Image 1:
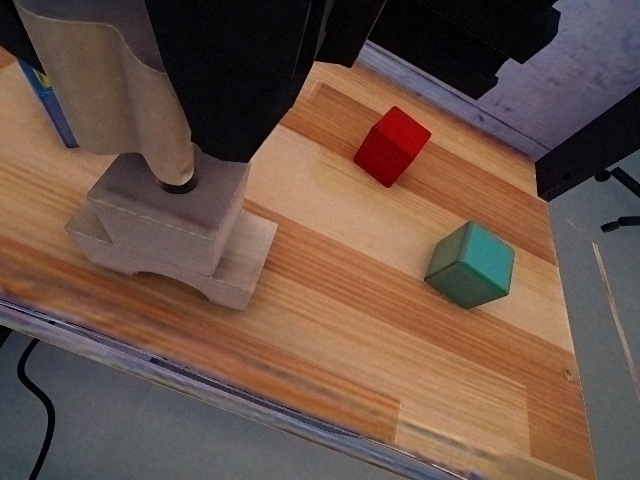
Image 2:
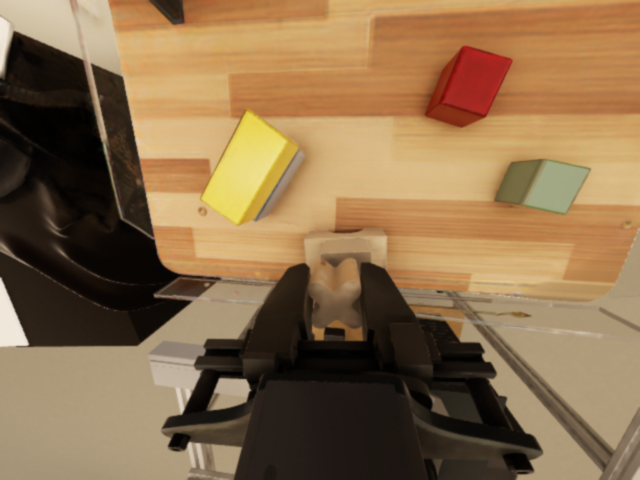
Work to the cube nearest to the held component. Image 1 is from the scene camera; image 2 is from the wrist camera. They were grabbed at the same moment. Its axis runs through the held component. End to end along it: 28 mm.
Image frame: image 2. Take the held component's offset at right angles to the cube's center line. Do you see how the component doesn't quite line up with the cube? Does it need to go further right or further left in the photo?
It needs to go further right.
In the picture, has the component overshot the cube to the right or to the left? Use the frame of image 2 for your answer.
It has overshot to the left.
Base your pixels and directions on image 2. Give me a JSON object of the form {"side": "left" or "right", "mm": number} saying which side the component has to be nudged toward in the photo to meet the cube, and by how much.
{"side": "right", "mm": 5.9}
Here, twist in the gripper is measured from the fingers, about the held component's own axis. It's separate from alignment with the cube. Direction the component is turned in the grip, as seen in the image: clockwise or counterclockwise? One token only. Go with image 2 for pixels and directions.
counterclockwise
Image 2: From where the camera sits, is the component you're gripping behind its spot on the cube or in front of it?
In front
